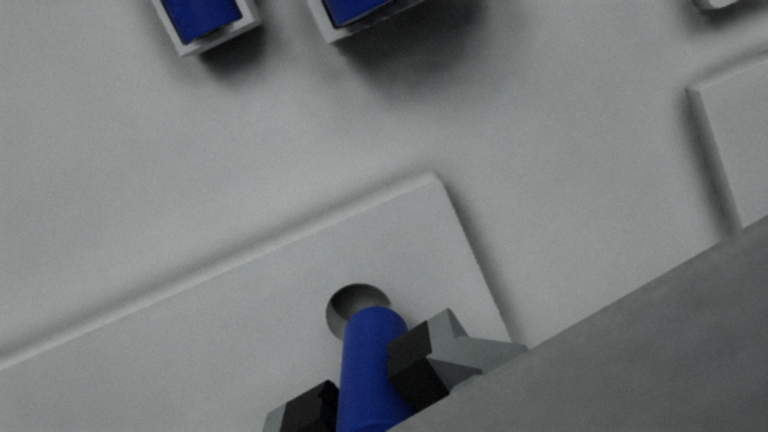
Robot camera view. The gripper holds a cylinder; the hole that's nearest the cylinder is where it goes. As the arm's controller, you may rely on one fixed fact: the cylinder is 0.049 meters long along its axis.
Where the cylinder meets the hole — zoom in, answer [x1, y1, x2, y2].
[250, 172, 510, 432]
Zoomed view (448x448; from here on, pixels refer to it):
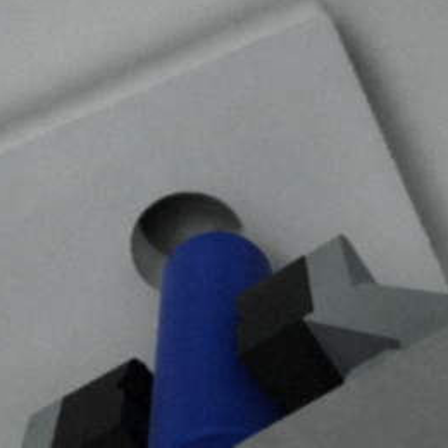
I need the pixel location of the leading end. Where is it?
[217, 282]
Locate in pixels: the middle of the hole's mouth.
[189, 247]
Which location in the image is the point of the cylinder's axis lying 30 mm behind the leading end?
[220, 396]
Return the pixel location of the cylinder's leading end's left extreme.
[161, 281]
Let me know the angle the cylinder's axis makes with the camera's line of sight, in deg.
26°
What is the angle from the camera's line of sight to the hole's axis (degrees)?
24°
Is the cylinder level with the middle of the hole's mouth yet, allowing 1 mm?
No
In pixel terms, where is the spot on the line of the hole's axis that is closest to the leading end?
[188, 265]
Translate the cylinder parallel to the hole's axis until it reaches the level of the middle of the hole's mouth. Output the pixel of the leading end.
[217, 263]
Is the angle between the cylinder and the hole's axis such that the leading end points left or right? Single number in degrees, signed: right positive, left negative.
0
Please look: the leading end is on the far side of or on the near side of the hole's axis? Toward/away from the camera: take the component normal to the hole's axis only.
Far side
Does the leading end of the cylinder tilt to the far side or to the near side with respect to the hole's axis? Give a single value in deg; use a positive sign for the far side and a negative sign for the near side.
0
